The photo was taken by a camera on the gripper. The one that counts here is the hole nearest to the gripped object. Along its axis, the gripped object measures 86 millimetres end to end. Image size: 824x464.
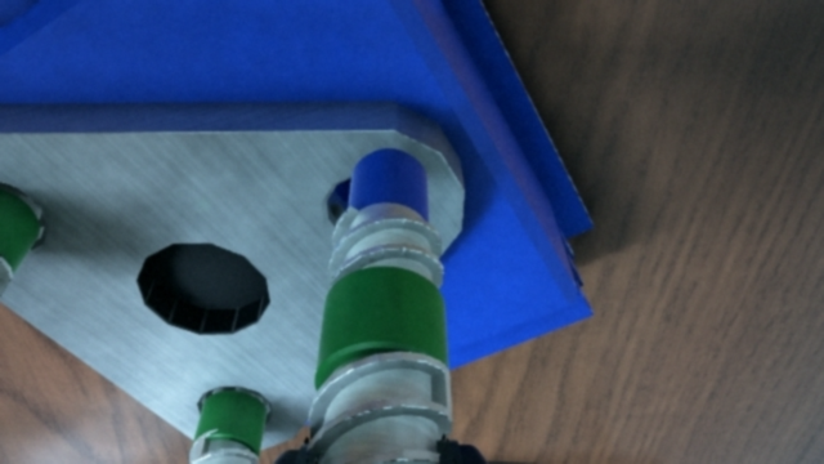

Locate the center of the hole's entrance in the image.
(369,212)
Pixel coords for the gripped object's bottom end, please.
(389,173)
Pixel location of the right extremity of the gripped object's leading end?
(423,174)
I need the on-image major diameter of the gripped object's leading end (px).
67 px
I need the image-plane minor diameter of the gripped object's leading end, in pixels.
55 px
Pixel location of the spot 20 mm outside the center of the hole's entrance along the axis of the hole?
(368,267)
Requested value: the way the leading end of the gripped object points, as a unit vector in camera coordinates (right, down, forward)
[-0.01, -0.65, 0.76]
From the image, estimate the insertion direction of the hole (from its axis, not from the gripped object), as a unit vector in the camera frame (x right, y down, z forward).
[-0.03, -0.63, 0.77]
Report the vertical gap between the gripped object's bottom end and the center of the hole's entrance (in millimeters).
13 mm
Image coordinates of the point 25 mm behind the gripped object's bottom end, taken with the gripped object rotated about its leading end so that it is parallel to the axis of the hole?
(390,250)
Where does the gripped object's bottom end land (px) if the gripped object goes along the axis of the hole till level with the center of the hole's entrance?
(389,141)
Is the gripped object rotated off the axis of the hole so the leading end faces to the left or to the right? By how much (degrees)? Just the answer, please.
Right, 1 degree
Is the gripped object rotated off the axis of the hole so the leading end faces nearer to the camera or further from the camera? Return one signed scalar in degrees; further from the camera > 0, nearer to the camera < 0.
-1
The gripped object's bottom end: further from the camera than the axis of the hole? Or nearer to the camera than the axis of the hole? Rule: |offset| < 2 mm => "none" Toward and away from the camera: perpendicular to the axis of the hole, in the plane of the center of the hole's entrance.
Nearer
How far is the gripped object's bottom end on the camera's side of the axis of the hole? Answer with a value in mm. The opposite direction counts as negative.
20
